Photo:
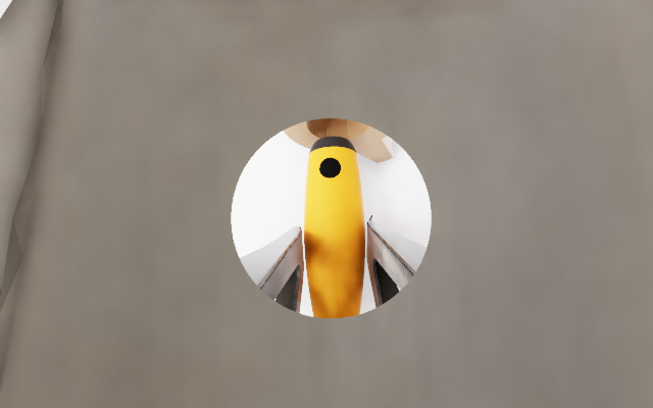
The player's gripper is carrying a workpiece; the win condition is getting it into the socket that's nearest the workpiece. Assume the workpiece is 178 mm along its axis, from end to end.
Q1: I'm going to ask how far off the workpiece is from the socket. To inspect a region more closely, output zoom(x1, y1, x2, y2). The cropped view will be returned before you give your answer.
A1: zoom(200, 20, 510, 330)
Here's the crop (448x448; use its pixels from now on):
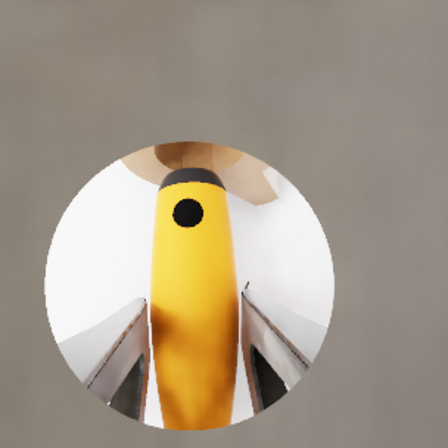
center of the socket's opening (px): x=200, y=148
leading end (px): x=191, y=178
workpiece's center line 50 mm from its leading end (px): x=195, y=339
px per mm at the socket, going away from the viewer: 2.0
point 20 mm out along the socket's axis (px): x=202, y=209
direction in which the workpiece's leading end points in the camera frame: [-0.02, -0.97, 0.23]
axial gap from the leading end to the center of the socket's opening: 4.0 mm
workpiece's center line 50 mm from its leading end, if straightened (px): x=196, y=337
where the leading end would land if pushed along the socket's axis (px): x=190, y=168
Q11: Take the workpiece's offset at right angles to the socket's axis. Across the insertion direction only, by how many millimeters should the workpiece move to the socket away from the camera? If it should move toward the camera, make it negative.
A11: -9.9 mm
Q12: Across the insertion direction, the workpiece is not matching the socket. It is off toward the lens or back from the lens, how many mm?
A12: Back from the lens, 9.9 mm.
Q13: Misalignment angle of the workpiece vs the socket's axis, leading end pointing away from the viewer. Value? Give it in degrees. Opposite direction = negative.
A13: -6
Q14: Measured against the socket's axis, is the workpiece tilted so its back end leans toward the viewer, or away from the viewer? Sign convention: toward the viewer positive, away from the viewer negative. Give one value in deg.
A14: -6
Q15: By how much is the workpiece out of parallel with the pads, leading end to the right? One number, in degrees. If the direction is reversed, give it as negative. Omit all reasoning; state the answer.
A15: 0
